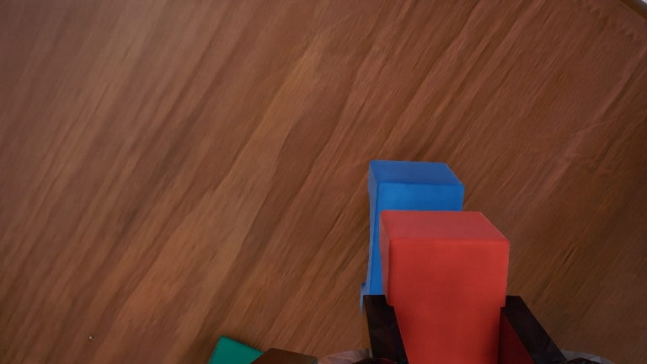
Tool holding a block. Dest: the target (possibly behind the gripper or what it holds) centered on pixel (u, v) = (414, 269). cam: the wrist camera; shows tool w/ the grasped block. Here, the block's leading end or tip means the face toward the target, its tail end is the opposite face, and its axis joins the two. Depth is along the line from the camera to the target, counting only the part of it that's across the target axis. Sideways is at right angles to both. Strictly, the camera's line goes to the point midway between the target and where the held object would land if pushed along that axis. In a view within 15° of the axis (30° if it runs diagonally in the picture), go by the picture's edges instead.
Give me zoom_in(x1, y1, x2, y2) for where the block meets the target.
zoom_in(270, 84, 550, 364)
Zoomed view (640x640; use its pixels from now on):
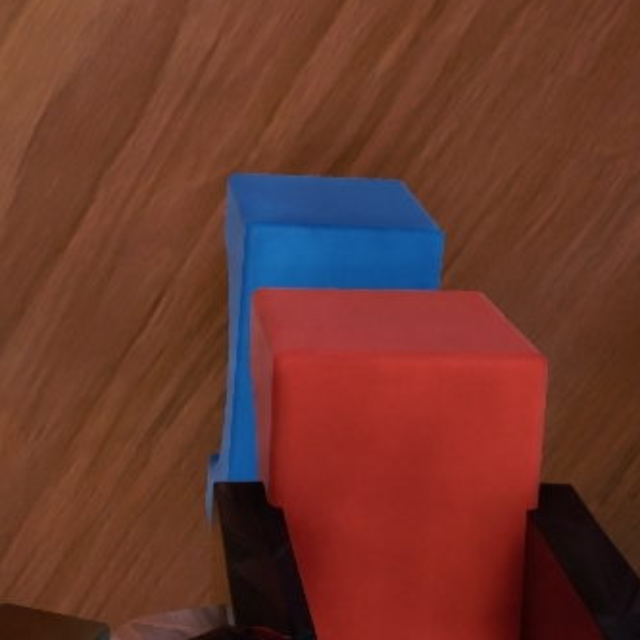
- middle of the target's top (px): (329, 423)
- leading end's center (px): (356, 511)
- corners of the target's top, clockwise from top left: (245, 224), (448, 231), (406, 605), (219, 600)
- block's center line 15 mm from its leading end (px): (375, 561)
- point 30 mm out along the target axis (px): (367, 523)
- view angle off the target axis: 26.5°
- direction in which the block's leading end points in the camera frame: [0.01, -0.20, 0.98]
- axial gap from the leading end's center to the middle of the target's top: 26 mm
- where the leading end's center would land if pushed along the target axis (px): (324, 425)

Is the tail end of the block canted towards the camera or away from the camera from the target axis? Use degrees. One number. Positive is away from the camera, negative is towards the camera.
-5.7

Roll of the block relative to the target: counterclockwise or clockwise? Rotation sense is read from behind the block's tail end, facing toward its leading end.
counterclockwise

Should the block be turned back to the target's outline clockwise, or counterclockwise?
clockwise

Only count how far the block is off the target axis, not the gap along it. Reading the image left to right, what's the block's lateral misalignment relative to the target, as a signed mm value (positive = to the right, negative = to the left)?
-1 mm
